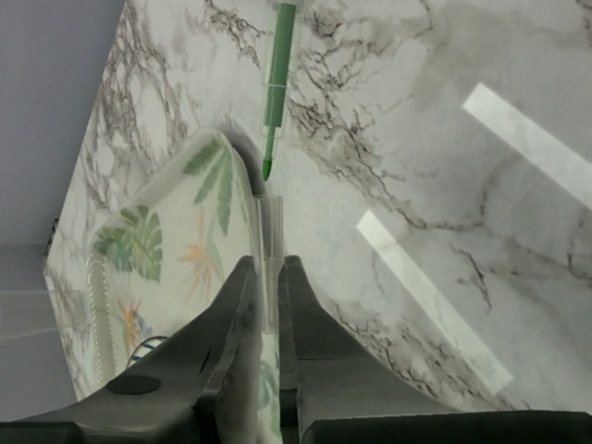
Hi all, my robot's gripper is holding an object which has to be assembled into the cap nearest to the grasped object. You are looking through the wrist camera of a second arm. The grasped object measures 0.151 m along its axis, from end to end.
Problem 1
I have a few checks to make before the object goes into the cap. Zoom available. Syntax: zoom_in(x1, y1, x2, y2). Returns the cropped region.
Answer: zoom_in(200, 100, 320, 220)
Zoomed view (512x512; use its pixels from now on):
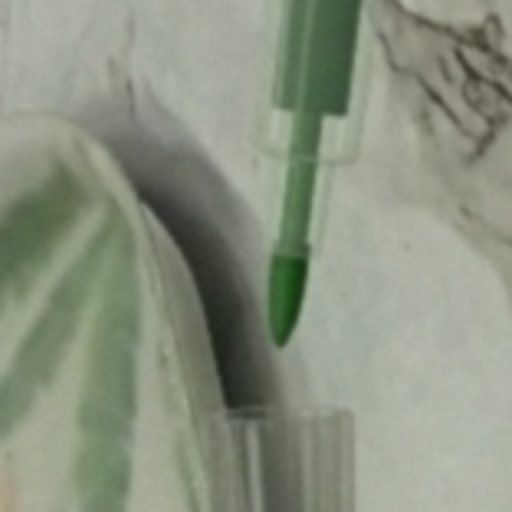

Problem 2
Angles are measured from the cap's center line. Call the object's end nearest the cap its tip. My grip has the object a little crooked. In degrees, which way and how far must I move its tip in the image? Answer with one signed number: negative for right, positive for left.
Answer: -9°

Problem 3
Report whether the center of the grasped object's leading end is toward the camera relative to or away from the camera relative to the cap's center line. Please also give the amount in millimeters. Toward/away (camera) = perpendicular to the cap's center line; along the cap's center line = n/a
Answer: Can't tell exactly from this view: probably between 10 mm toward and 2 mm away. I'd look again from closer, or from another side.

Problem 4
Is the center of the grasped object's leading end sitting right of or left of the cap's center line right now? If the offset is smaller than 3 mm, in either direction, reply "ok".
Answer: ok

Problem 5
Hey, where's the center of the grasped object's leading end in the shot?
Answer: (279, 348)

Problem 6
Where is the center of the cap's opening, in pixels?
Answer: (279, 413)

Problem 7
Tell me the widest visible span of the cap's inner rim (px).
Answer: 122 px

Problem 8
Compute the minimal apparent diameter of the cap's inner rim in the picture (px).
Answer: 10 px

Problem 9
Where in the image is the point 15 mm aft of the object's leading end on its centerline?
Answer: (307, 126)

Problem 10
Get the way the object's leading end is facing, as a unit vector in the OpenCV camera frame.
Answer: [-0.13, 0.98, 0.13]

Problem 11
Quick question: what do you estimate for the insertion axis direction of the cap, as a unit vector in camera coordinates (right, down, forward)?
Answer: [0.02, 0.99, 0.14]

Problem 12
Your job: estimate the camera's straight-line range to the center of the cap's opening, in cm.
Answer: 14.6 cm

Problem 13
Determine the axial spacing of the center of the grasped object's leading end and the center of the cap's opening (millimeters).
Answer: 5 mm
